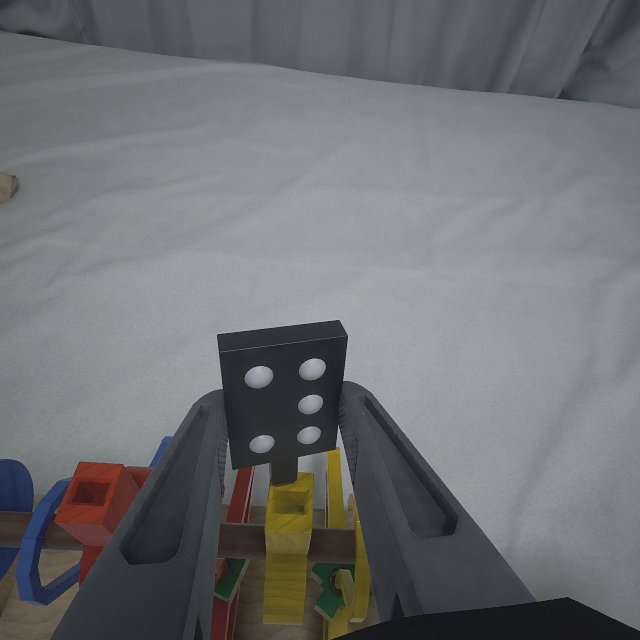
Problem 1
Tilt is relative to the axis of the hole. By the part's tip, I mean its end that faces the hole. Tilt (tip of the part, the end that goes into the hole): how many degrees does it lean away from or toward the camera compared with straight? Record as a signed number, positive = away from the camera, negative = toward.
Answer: -14°
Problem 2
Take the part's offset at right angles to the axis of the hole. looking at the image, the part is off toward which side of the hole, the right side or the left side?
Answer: the left side
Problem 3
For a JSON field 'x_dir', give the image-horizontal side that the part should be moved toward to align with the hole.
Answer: right
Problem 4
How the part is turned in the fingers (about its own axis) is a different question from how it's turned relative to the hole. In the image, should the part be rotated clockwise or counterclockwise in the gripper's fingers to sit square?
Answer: clockwise
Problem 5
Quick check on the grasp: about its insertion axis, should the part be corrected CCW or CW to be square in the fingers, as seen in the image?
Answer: CW
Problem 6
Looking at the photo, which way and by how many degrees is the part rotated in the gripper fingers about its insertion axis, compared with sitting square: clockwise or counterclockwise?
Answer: counterclockwise, 9°
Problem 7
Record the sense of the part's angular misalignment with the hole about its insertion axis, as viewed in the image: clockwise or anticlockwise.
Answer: anticlockwise
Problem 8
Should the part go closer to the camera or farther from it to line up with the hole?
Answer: Closer
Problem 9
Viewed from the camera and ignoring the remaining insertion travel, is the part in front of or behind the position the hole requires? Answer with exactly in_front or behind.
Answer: behind
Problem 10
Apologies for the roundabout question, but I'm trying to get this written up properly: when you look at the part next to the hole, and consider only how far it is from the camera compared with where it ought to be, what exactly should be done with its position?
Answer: Move it closer to the camera
